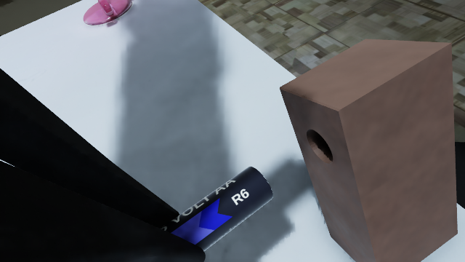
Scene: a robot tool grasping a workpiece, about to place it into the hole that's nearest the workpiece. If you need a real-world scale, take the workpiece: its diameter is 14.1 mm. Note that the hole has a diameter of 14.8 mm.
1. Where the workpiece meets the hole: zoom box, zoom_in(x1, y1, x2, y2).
zoom_in(140, 42, 360, 262)
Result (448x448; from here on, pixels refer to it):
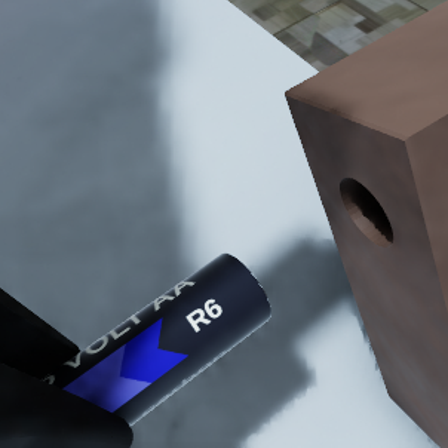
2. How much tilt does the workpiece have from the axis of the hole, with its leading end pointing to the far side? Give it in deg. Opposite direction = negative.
9
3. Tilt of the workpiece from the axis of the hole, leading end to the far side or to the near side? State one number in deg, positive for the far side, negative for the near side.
9
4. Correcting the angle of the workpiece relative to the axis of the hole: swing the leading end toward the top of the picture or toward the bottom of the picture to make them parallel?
Down
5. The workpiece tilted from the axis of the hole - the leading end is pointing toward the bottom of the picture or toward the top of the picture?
Up
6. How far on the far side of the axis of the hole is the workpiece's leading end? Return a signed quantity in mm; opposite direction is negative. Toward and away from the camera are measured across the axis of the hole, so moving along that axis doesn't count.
0.3
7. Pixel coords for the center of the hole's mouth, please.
(365, 212)
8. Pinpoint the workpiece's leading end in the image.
(247, 284)
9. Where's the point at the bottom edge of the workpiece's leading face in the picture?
(271, 317)
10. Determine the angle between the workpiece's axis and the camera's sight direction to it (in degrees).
72 degrees
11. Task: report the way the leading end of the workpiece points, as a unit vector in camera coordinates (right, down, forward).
[0.80, -0.51, 0.32]
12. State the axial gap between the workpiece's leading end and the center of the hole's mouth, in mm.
25.7 mm
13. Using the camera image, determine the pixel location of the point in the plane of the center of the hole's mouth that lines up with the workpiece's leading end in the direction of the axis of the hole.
(364, 212)
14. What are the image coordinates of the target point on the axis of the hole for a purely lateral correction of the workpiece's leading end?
(248, 284)
